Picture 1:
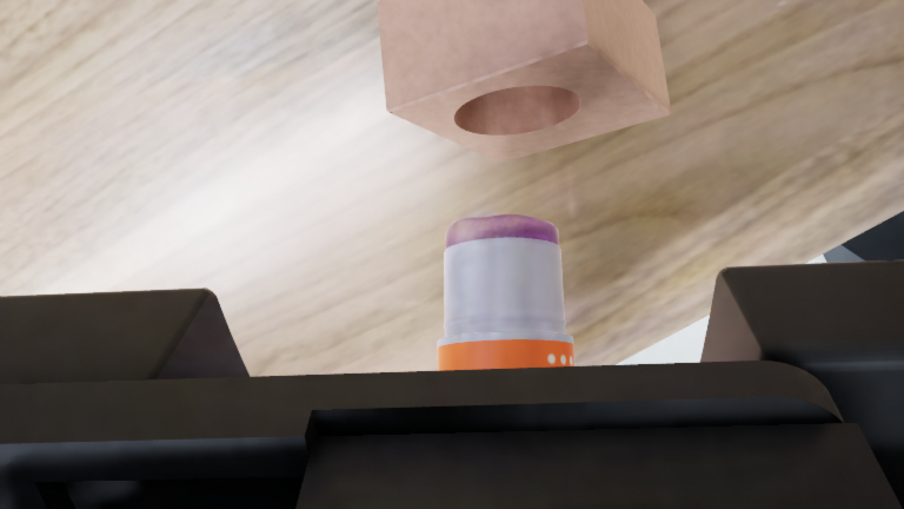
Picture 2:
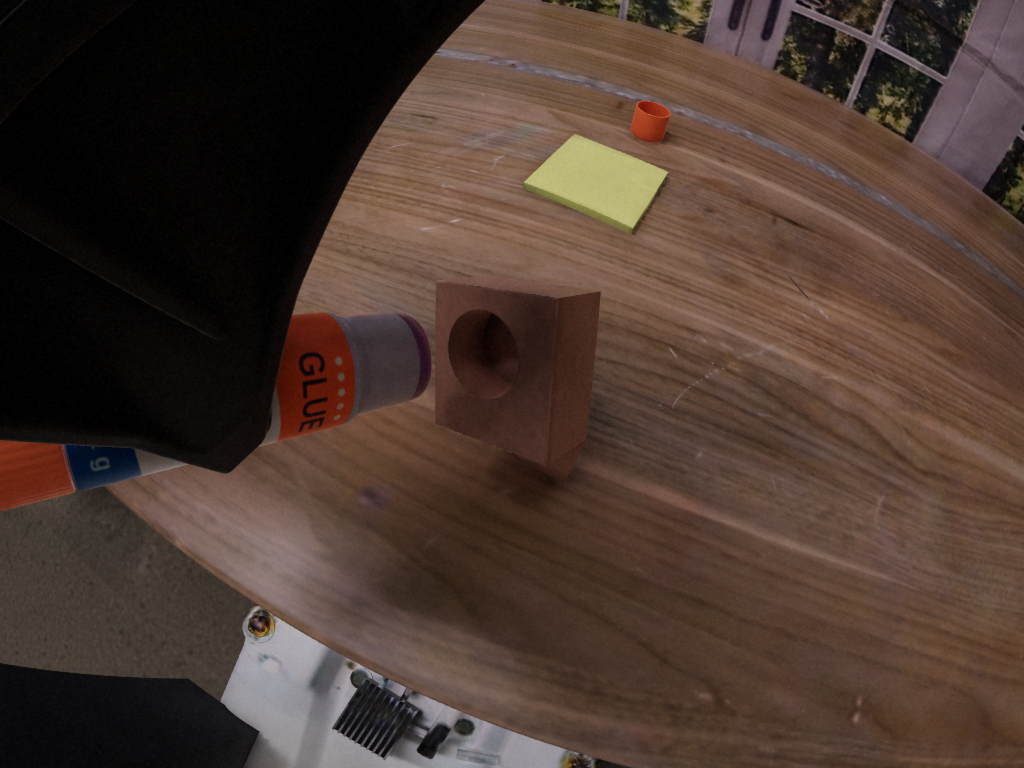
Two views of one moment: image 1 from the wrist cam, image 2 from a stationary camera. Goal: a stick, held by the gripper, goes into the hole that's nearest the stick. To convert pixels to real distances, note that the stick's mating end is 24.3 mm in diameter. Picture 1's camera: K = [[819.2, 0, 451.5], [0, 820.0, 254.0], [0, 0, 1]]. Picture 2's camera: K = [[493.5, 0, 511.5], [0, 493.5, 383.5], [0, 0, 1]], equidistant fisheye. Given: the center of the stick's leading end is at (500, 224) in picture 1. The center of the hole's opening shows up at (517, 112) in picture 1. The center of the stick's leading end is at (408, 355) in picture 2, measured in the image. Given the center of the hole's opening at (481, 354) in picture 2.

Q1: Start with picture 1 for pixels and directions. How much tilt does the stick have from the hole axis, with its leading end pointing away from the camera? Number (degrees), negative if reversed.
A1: 1
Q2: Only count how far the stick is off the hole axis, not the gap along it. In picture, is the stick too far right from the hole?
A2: No
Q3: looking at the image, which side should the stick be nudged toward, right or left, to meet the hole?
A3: right
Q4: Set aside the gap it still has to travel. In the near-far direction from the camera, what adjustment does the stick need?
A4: Move it farther from the camera.
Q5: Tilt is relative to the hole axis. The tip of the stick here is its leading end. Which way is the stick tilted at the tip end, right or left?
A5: Right
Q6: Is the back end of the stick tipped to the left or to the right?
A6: left
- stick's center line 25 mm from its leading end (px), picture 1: (504, 344)
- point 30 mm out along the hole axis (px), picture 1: (534, 247)
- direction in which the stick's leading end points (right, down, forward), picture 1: [-0.02, -0.98, 0.22]
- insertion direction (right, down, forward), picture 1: [-0.10, -0.97, 0.21]
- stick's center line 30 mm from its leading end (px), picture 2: (308, 372)
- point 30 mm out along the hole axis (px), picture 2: (406, 376)
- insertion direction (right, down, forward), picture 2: [0.60, -0.23, 0.77]
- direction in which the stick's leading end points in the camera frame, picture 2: [0.64, -0.16, 0.75]
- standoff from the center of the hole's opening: 24.4 mm
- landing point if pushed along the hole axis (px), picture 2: (468, 340)
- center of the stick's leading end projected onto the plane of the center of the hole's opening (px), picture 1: (487, 114)
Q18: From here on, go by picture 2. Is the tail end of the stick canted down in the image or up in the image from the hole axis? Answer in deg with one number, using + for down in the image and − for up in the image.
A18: -4
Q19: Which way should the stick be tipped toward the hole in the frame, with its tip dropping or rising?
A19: rising
